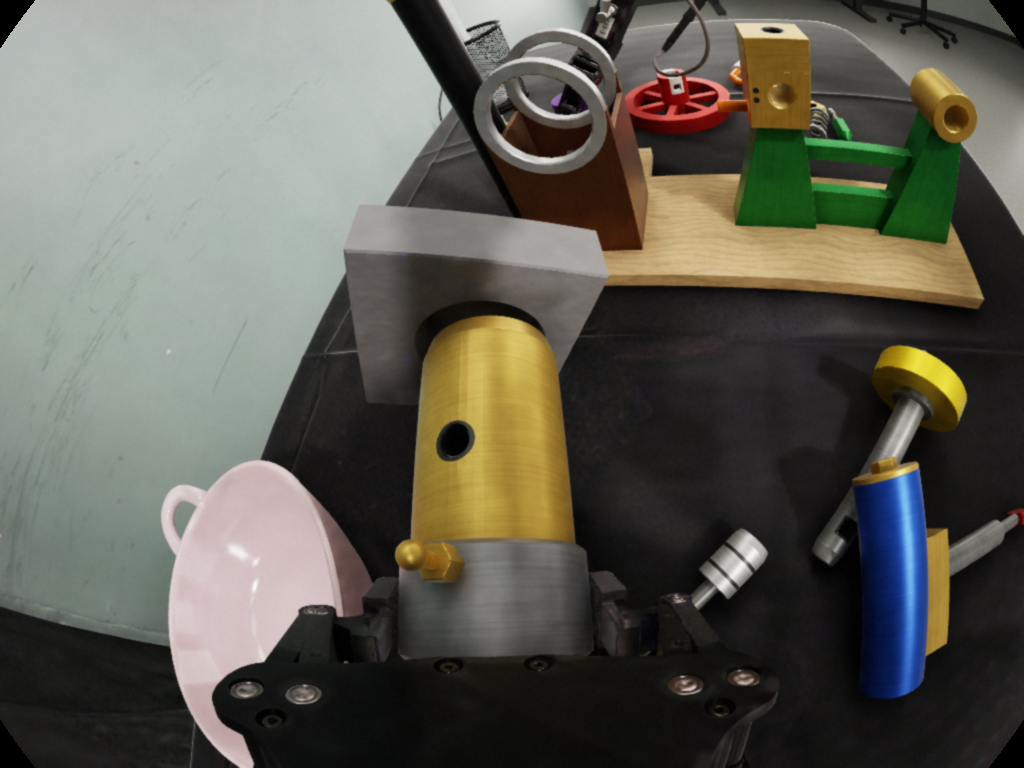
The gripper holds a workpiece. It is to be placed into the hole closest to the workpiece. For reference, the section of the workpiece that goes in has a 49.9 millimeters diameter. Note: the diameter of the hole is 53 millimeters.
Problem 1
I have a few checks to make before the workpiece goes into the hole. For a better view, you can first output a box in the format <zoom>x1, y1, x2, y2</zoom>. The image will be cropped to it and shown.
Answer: <zoom>140, 110, 750, 720</zoom>
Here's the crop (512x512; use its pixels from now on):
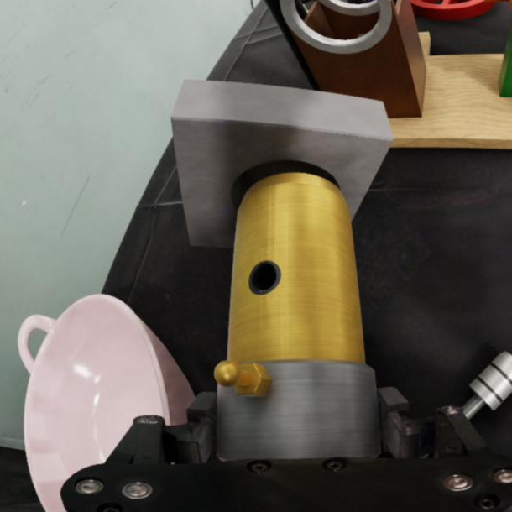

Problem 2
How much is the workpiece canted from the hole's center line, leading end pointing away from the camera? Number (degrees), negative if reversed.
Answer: 1

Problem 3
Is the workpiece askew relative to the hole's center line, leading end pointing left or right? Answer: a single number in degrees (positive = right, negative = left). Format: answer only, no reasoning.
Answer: 1

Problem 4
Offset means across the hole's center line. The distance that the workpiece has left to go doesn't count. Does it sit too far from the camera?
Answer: No.

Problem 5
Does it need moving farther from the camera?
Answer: Yes.

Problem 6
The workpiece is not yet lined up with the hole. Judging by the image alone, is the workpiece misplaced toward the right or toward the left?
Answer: Toward the right

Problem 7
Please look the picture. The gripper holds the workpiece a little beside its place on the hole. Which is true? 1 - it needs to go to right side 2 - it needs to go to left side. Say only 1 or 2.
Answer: 2

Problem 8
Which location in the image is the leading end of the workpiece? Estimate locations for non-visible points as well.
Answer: (293, 206)

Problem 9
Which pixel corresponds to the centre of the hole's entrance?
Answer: (285, 197)

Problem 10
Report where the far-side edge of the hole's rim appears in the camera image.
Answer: (286, 227)

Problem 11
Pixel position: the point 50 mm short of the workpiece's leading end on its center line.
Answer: (295, 311)

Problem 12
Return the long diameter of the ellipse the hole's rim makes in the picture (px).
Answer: 110 px

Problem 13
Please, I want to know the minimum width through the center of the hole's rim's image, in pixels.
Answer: 67 px

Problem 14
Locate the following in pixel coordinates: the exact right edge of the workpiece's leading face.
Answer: (344, 205)

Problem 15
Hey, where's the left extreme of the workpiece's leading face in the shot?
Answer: (242, 206)

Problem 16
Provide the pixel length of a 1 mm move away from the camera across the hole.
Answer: 1.2

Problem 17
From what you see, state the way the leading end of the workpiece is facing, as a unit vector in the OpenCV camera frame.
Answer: [-0.04, -0.84, 0.54]

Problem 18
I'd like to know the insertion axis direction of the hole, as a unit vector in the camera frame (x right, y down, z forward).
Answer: [-0.05, -0.85, 0.52]

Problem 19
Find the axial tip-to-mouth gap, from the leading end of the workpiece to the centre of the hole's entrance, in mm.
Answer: 8.6 mm

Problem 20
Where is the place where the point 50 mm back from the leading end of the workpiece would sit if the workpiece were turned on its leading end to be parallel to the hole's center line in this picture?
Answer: (296, 311)

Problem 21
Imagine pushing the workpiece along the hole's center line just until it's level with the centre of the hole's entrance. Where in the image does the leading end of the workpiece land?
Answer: (293, 191)

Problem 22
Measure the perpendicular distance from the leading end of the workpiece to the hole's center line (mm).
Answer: 6.3 mm
